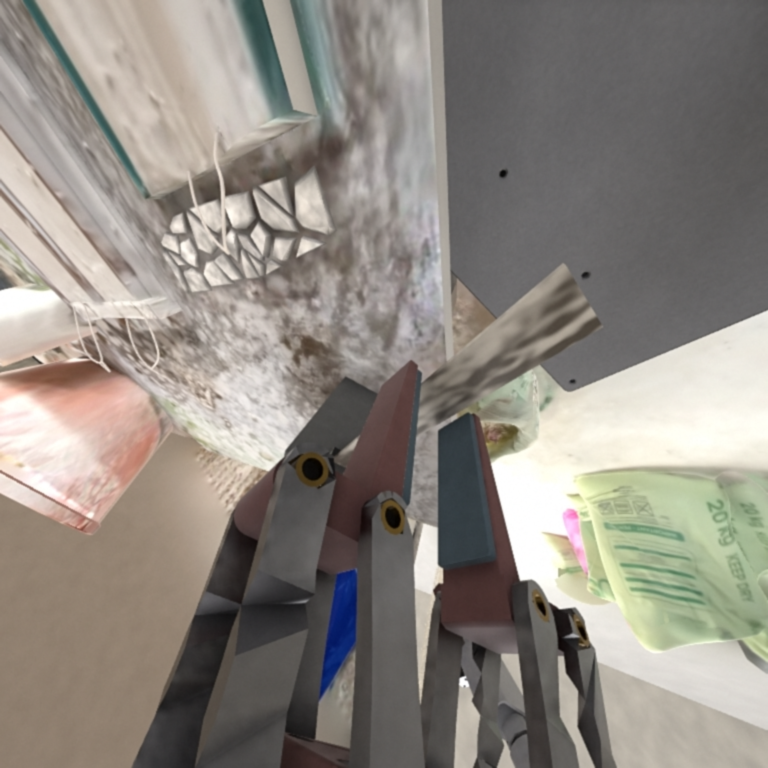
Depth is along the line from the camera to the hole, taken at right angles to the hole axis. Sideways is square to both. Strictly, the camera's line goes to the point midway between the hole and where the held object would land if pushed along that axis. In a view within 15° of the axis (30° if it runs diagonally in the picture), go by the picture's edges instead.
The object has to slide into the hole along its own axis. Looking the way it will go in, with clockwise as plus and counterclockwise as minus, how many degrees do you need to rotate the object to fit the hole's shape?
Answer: +28.4°

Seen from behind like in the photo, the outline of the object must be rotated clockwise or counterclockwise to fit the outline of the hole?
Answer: clockwise

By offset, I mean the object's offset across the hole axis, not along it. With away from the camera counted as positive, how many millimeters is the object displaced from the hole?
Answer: -6.8 mm

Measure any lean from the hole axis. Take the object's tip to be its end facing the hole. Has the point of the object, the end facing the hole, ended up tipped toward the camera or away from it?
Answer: Toward the camera

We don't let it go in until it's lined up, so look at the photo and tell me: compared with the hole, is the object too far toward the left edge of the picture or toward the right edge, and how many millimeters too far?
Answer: Toward the left edge, 3.0 mm

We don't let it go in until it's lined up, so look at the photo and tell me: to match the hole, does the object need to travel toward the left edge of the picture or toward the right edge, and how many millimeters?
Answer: Toward the right edge, 3.0 mm

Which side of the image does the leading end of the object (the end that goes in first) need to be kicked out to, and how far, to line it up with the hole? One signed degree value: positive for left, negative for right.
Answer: -17.9°

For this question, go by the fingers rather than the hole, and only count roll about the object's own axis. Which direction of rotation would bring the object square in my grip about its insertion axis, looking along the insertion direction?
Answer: Clockwise

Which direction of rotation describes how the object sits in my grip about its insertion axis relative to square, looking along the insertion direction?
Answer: Counterclockwise
